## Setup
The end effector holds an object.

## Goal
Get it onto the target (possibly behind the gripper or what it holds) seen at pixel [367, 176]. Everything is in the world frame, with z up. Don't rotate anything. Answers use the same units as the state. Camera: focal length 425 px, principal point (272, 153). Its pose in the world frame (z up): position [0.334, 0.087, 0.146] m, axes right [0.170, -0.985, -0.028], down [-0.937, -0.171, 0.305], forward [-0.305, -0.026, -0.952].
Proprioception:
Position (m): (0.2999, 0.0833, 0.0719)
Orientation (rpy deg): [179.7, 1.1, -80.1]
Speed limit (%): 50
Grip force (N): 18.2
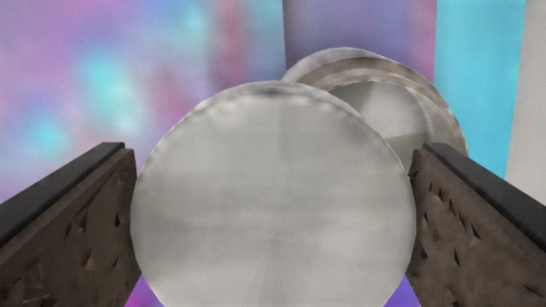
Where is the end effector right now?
(0.2999, 0.0833, 0.0719)

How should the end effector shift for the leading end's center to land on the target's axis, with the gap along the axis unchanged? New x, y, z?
(0.3053, 0.0630, 0.0719)

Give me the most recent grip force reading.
18.2 N

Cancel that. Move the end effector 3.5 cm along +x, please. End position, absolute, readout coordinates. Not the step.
(0.3349, 0.0833, 0.0719)
